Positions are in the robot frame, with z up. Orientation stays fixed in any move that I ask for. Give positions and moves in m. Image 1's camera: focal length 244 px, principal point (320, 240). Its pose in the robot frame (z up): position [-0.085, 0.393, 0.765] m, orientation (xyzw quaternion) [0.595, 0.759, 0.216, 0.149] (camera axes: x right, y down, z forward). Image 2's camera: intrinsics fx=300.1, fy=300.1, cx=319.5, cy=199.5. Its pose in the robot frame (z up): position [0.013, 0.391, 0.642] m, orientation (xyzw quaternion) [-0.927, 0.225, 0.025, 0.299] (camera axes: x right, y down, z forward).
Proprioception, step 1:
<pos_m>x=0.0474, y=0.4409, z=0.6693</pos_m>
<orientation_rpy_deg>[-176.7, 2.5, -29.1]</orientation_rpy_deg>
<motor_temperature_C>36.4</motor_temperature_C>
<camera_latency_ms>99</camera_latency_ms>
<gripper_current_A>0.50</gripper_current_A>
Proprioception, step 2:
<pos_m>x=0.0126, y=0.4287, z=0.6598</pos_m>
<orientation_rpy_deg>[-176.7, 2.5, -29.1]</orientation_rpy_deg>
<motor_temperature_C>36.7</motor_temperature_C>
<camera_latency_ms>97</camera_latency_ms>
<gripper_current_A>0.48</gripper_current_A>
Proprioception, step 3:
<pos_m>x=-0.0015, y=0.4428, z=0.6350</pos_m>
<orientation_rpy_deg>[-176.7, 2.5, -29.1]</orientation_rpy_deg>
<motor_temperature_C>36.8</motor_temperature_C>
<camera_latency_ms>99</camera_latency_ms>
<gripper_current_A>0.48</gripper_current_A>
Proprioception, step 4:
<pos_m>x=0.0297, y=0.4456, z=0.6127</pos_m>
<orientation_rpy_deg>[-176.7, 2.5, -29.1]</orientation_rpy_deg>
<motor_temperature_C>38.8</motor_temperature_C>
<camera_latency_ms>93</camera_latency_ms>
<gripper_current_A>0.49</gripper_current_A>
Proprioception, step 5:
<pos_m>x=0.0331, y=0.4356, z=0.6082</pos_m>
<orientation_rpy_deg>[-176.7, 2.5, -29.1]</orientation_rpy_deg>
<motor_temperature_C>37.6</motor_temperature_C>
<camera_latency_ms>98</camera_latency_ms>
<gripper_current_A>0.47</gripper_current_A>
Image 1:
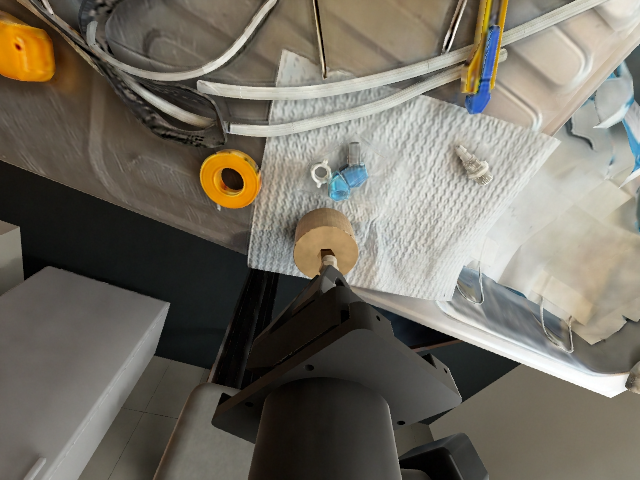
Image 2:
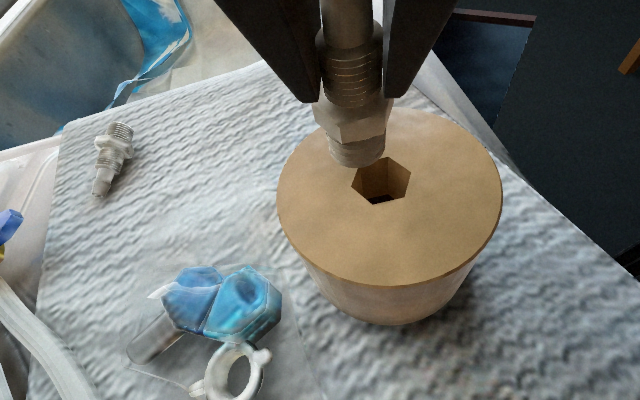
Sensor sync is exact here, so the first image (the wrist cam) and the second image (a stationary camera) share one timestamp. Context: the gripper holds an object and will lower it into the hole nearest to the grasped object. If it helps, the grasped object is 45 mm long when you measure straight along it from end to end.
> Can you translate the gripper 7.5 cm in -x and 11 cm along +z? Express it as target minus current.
x=-0.0750, y=0.0000, z=0.1100
